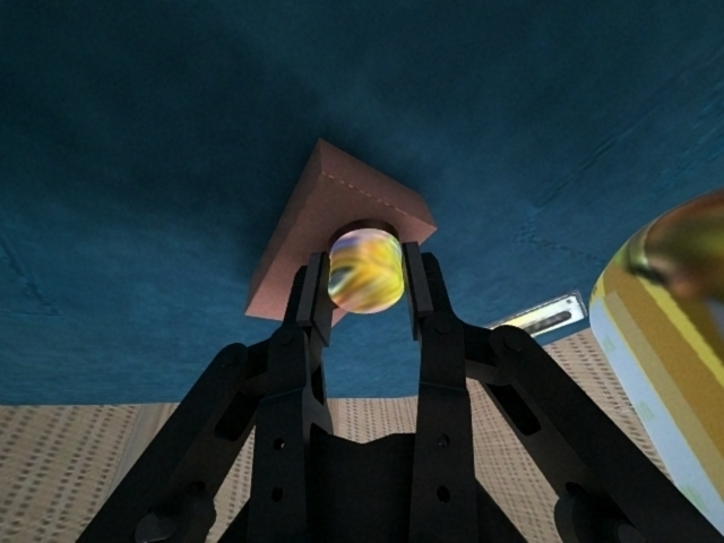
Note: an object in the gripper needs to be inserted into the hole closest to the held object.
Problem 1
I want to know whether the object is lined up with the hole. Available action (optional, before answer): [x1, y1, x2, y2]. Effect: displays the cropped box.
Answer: [310, 190, 440, 320]
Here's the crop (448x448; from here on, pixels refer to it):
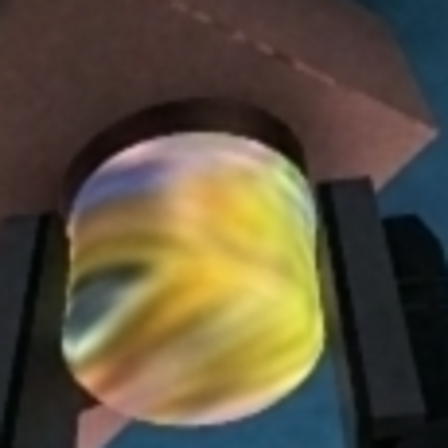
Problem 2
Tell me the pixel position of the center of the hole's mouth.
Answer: x=183, y=196
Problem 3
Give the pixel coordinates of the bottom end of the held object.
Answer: x=192, y=227
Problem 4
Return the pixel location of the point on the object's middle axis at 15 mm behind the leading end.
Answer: x=194, y=307
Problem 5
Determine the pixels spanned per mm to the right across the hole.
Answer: 6.8
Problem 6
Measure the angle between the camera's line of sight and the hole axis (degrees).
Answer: 47
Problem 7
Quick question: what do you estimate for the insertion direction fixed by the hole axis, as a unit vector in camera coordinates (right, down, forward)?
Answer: [-0.14, -0.78, 0.61]
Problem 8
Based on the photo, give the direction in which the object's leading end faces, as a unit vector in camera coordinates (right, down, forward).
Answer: [-0.01, -0.75, 0.67]
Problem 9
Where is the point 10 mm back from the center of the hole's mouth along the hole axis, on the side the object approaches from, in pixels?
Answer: x=193, y=247
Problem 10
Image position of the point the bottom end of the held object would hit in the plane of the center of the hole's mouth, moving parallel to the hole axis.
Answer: x=186, y=196
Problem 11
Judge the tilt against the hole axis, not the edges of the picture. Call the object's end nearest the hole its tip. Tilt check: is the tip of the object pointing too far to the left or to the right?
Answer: right
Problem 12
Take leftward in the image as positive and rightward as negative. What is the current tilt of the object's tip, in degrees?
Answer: -7°
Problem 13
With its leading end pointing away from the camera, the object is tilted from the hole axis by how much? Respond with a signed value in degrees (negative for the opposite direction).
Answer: 5
